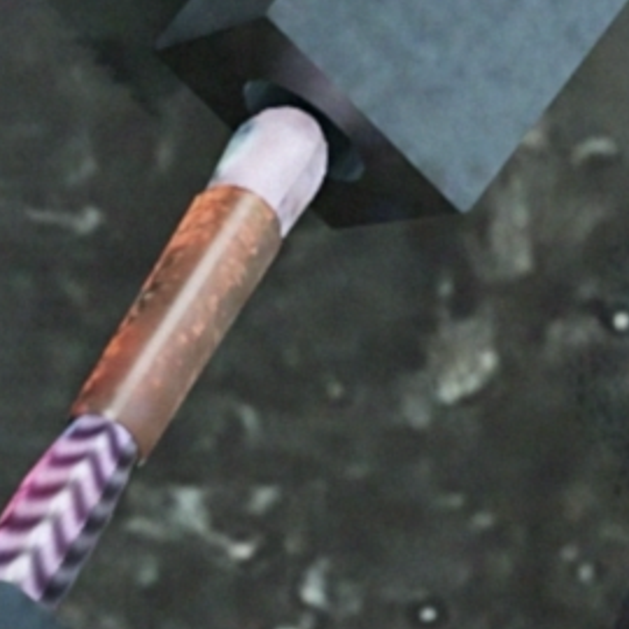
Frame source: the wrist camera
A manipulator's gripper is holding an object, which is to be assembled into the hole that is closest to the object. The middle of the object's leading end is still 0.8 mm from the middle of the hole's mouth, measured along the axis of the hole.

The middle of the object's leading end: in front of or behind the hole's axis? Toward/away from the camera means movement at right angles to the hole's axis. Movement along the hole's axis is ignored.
in front

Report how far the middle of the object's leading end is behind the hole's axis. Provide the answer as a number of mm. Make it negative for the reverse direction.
-3

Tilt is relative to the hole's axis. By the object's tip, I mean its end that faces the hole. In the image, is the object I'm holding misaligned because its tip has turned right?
No

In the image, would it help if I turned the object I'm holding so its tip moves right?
Yes

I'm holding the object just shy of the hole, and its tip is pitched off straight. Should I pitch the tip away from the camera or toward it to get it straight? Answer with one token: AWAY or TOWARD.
TOWARD

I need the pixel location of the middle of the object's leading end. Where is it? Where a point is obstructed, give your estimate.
(299, 123)

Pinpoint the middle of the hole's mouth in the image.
(303, 131)

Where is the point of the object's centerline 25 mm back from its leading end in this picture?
(201, 283)

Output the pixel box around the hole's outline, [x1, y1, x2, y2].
[244, 81, 362, 180]

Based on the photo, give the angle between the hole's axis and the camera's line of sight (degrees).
68.2

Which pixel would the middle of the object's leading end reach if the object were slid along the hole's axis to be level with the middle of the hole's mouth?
(304, 117)

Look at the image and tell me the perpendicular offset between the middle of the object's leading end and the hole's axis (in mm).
3
